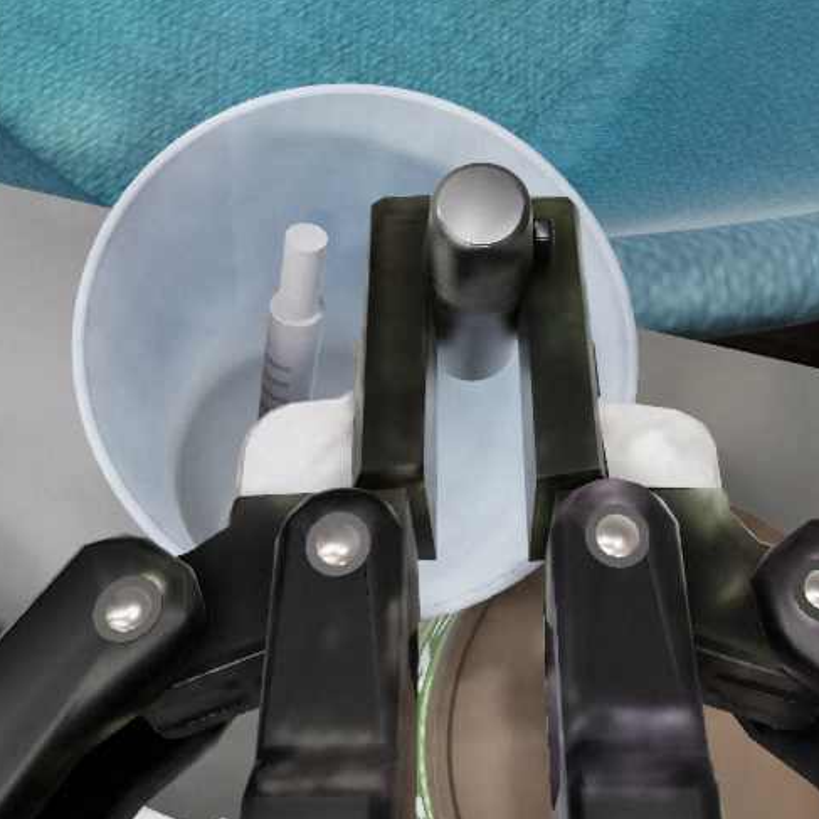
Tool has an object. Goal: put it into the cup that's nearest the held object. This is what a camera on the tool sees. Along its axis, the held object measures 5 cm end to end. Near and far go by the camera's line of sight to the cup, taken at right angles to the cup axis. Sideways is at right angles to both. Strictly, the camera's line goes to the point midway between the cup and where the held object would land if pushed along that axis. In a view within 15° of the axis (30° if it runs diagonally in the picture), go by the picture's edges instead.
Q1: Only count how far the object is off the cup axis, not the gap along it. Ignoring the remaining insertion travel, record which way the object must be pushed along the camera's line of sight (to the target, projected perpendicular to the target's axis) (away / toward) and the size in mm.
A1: Away, 2.9 mm
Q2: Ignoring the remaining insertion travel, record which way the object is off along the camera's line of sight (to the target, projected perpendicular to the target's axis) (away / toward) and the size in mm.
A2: Toward, 2.9 mm
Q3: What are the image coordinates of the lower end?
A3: (471, 338)
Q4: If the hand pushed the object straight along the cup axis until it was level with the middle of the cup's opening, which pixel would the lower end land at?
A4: (436, 387)
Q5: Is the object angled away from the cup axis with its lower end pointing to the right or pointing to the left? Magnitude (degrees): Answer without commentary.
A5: right, 9°
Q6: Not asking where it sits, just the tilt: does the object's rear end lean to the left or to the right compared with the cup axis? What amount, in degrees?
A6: left, 9°
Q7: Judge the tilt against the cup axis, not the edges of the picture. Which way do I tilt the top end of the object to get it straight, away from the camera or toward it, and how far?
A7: Away from the camera, 7 degrees
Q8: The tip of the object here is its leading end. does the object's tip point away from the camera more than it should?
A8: yes
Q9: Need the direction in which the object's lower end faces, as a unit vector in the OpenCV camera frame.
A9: [-0.05, 0.31, 0.95]
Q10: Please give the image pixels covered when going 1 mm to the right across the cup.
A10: 6.3
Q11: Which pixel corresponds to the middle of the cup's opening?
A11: (372, 332)
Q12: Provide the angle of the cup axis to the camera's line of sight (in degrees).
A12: 19°
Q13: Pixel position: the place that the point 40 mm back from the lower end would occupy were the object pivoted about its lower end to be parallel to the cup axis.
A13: (551, 226)
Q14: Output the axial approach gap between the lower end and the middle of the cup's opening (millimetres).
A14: 26.5 mm
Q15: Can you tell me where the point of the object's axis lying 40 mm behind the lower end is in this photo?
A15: (478, 238)
